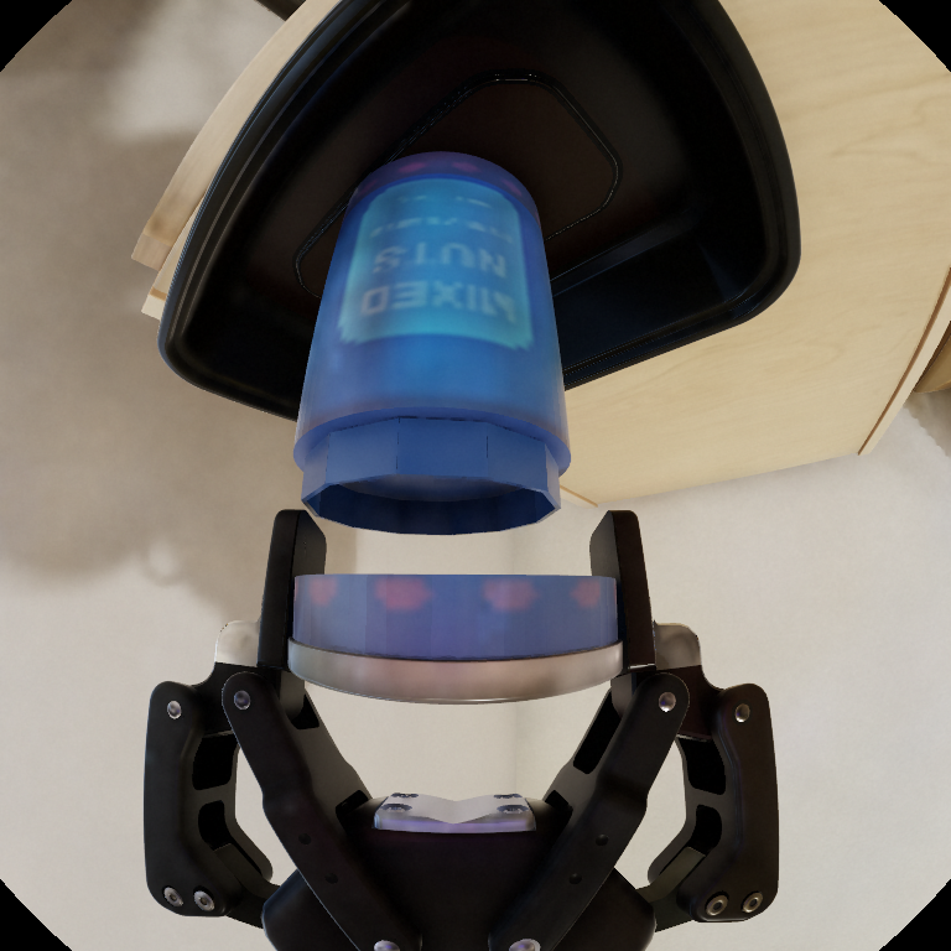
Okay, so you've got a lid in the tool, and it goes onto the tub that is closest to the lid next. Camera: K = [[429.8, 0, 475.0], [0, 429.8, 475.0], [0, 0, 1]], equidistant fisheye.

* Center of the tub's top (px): (431, 514)
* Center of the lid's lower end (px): (455, 586)
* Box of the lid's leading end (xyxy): [296, 573, 615, 591]
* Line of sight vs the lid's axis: 87 degrees
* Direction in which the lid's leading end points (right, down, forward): [0.00, -0.95, 0.30]
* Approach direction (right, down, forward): [-0.01, -0.95, 0.30]
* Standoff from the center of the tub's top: 18.8 mm
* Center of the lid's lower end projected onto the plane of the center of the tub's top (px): (455, 508)
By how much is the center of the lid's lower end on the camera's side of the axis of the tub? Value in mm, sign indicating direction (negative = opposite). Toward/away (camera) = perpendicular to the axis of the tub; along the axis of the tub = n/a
7.5
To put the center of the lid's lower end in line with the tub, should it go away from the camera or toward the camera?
Away
